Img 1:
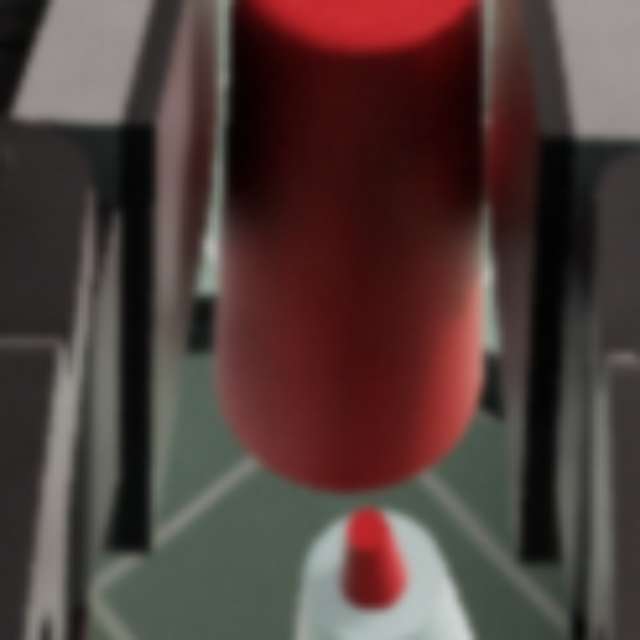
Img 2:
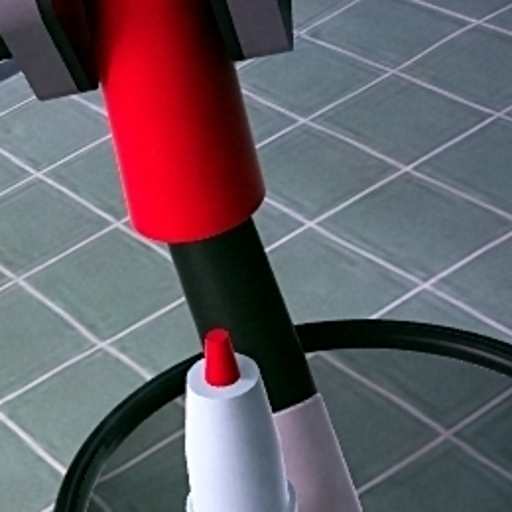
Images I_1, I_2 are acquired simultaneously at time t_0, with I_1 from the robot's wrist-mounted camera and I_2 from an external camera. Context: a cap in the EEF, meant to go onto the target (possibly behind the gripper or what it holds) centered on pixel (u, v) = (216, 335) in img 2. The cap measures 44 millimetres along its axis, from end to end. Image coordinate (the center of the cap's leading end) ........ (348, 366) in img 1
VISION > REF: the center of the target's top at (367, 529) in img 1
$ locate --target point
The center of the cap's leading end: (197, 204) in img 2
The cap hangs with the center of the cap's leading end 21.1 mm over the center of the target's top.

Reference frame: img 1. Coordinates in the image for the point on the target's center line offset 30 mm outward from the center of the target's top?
(337, 290)

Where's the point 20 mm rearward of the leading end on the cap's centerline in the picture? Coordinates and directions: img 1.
(352, 196)

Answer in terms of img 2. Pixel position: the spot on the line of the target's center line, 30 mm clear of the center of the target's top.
(189, 142)

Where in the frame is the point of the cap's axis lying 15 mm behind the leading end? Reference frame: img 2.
(172, 97)

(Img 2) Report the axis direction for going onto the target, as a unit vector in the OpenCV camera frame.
[0.22, 0.72, 0.66]

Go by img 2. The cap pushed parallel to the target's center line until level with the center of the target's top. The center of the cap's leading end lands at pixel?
(216, 336)

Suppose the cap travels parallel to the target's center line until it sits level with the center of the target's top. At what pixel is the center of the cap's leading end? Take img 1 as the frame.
(368, 529)

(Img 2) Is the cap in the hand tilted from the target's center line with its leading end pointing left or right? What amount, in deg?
4° right

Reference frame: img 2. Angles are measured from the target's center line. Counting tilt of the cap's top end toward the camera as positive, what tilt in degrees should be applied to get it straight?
3°

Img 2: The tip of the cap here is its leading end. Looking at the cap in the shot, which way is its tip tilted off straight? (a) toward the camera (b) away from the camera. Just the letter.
a
